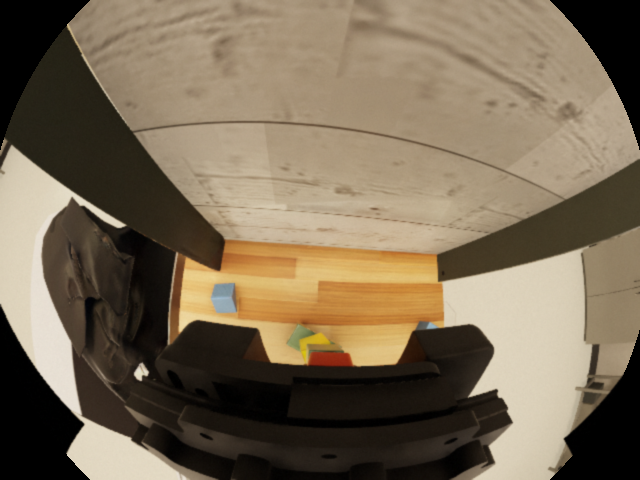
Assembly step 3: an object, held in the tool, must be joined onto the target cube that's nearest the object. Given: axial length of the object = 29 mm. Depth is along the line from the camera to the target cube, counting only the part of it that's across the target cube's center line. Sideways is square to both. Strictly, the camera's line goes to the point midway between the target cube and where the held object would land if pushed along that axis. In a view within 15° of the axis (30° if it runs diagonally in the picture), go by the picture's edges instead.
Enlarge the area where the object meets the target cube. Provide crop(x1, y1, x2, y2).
crop(260, 320, 360, 420)
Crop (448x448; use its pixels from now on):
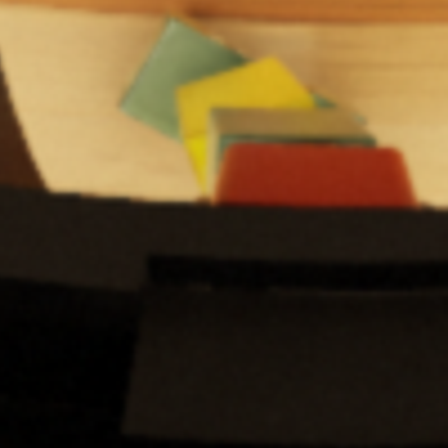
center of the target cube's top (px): (295, 212)
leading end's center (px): (311, 224)
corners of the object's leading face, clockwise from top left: (223, 139), (406, 145), (395, 302), (218, 296)
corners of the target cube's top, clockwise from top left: (217, 134), (379, 136), (370, 283), (210, 283)
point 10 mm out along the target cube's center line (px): (303, 228)
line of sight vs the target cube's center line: 18.8 deg
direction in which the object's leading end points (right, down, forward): [0.04, 0.18, 0.98]
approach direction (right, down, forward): [-0.12, 0.26, 0.96]
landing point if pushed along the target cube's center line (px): (295, 196)

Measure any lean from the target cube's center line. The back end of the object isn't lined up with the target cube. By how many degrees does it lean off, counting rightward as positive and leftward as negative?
-9.9°

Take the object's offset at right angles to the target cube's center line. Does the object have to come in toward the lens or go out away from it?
out

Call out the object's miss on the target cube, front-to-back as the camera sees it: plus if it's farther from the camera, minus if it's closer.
-2.8 mm
